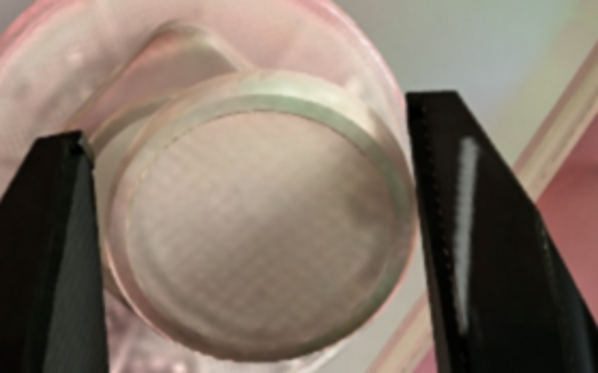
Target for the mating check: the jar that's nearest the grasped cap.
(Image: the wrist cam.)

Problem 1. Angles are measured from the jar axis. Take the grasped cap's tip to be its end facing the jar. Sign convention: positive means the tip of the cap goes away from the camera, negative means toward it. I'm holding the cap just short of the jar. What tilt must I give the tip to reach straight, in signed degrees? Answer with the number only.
4
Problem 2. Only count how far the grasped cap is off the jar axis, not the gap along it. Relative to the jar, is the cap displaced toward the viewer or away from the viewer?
Toward the viewer
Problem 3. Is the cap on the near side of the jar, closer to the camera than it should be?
Yes
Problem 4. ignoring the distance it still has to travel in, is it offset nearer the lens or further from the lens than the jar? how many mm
nearer the lens, 1.6 mm
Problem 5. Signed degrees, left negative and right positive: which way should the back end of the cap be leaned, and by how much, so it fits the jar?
+5°
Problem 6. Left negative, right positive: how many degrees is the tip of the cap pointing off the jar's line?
5°
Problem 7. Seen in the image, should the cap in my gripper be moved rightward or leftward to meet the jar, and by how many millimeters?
Leftward, 8.1 mm
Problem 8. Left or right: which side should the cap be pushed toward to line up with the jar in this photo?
left
